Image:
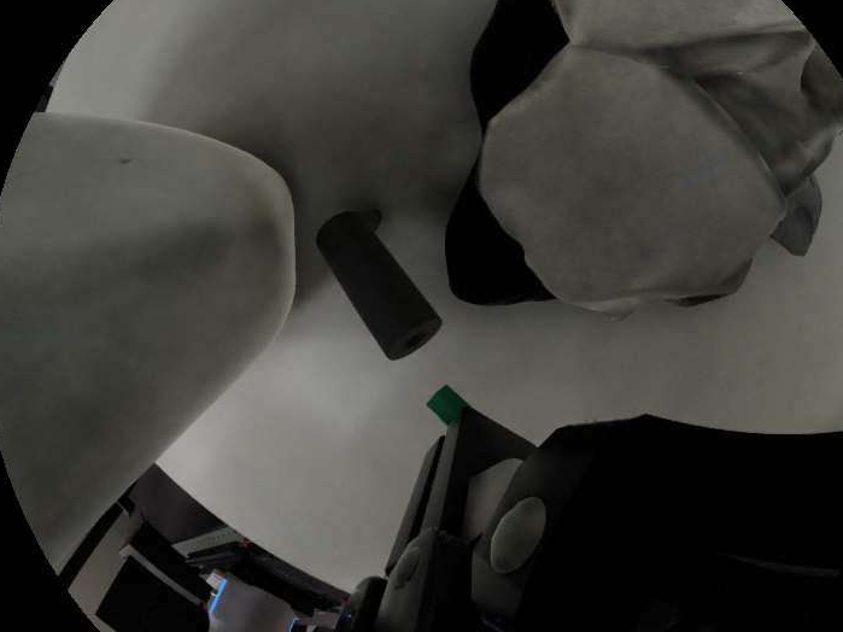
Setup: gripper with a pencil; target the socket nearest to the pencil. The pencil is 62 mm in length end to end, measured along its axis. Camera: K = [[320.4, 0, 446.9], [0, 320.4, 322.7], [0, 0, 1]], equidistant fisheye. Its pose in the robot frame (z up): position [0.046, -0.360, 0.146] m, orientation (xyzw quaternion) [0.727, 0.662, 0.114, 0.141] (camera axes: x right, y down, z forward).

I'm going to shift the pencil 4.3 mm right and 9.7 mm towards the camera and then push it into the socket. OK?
No. That move goes the wrong way. Swing the pencil's back end 11° left and 2° away from the camera, pivoting on its leading end. Move the pencil 4.3 mm right and 9.7 mm away from the camera. Then guide it straight in.
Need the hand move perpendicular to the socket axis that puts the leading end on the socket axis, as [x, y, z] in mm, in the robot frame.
[4.3, 3.4, -9.1]
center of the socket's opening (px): (415, 340)
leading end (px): (436, 395)
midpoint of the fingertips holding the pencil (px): (483, 449)
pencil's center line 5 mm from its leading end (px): (450, 408)
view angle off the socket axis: 73°
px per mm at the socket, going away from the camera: 1.0
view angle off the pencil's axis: 81°
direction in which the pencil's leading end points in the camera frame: [-0.73, -0.63, 0.29]
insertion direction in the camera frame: [-0.59, -0.76, 0.28]
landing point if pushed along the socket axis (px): (397, 340)
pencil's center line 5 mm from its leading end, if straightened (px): (447, 411)
